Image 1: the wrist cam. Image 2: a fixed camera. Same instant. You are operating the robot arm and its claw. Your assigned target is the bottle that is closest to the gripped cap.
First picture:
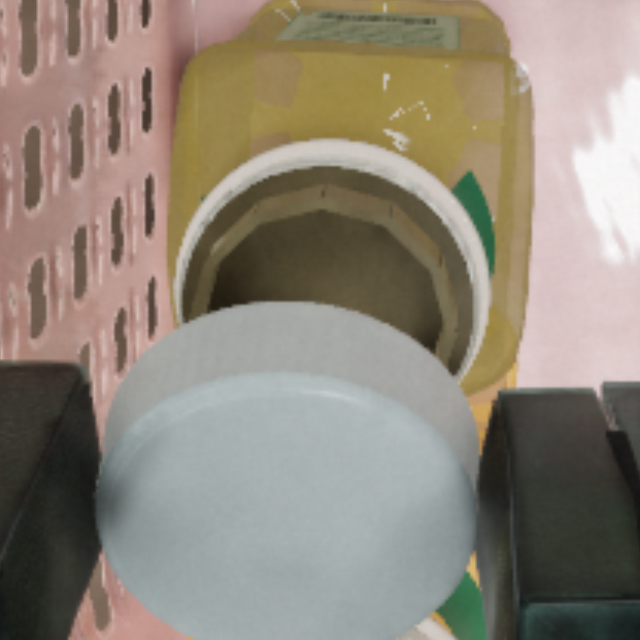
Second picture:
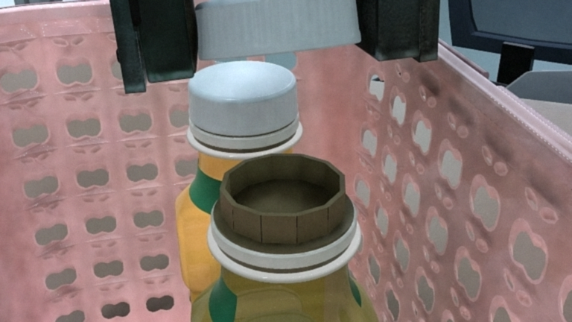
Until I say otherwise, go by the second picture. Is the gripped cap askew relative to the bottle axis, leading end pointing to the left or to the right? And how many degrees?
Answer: Right, 6°
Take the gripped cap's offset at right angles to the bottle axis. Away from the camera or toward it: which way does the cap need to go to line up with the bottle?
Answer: toward
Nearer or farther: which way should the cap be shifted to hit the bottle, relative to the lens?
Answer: Nearer
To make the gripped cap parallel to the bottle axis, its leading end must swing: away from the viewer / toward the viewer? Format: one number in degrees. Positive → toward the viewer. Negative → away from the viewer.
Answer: -17
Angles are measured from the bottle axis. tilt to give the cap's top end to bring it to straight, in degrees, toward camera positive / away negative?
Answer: +17°
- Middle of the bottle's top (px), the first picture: (321, 329)
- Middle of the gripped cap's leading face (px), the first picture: (291, 453)
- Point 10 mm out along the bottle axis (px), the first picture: (314, 353)
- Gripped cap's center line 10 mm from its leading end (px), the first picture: (286, 515)
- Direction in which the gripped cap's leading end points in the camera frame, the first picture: [0.05, -0.42, 0.91]
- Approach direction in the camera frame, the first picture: [0.09, -0.12, 0.99]
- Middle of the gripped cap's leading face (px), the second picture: (280, 50)
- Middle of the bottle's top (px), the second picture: (283, 181)
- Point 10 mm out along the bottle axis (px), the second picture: (282, 147)
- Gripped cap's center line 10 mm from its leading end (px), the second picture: (275, 8)
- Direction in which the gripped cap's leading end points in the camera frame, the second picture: [0.11, 0.97, 0.21]
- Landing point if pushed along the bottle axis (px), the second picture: (282, 174)
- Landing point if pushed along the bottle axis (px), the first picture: (318, 355)
